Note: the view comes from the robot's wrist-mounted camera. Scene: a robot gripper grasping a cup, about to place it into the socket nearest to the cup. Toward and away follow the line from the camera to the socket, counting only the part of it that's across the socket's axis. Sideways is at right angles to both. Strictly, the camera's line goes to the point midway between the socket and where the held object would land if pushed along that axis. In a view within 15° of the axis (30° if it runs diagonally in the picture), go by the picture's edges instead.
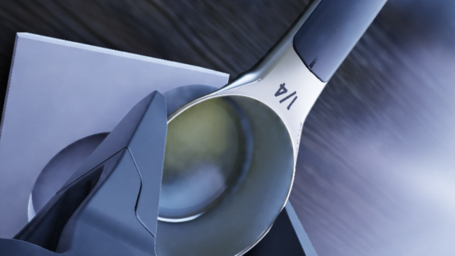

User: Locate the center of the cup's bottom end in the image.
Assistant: (188, 154)
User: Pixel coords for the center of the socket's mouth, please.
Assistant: (108, 203)
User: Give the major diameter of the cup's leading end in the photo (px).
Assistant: 146 px
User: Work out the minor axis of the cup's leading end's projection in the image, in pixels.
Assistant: 121 px
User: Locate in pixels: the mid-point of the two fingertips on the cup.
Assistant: (208, 146)
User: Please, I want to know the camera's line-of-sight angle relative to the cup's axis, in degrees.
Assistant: 33°
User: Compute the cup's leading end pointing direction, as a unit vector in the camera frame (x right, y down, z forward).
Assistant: [-0.43, -0.19, 0.88]
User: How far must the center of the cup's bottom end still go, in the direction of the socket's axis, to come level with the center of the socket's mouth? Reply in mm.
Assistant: 14.0 mm
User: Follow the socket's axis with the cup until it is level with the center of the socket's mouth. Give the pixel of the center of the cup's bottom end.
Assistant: (176, 143)
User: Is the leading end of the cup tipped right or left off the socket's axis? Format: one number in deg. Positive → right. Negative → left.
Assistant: -2
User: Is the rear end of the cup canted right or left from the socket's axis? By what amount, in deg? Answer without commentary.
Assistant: Right, 2°
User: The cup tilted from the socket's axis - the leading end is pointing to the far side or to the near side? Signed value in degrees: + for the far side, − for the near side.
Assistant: -6
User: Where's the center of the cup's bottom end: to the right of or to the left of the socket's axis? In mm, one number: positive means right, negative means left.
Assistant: +34.8
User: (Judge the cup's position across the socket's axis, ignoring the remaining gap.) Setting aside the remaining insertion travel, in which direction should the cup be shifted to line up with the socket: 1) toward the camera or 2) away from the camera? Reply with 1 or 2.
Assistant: 2
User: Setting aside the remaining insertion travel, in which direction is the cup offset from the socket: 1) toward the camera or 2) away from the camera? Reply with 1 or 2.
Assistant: 1
